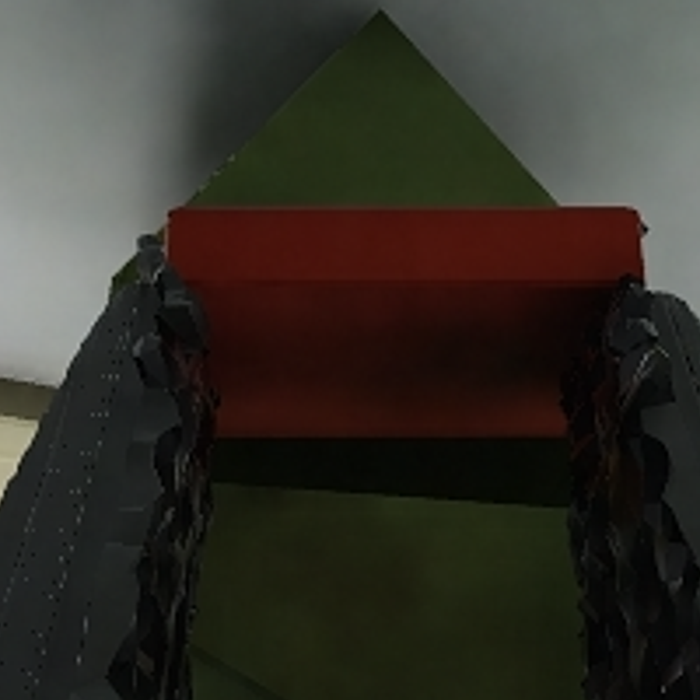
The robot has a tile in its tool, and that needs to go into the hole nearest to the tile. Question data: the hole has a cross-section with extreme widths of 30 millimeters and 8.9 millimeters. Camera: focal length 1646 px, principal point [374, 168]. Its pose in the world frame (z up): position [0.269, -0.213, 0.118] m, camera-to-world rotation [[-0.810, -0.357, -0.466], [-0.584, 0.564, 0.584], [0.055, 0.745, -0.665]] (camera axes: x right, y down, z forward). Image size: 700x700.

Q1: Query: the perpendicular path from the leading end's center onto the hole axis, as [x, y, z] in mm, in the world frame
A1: [-3.5, -1.5, -1.3]

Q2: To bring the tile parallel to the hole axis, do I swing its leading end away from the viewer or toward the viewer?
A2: toward

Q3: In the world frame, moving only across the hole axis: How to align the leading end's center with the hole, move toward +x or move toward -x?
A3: -x

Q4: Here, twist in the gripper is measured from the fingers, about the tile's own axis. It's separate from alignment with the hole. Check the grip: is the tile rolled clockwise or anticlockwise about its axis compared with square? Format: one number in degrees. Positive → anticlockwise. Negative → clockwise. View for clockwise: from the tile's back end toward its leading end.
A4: 2

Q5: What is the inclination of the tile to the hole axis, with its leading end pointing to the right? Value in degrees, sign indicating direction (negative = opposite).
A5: 4

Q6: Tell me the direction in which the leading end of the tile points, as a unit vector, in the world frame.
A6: [-0.55, 0.80, -0.25]

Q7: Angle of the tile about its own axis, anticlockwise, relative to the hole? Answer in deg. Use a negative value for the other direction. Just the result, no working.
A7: 0
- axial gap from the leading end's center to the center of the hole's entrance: 7 mm
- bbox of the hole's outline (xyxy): [206, 374, 622, 513]

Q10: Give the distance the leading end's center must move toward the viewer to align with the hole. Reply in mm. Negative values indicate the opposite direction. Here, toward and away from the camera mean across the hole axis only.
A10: -3

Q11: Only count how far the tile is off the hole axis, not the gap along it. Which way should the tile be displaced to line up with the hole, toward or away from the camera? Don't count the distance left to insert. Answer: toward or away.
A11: away
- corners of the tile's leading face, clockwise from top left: [194, 371], [573, 369], [578, 437], [192, 439]
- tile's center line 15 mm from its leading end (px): [396, 320]
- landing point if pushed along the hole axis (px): [364, 456]
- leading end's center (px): [385, 403]
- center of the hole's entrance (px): [415, 443]

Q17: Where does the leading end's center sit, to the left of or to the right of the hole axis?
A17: left
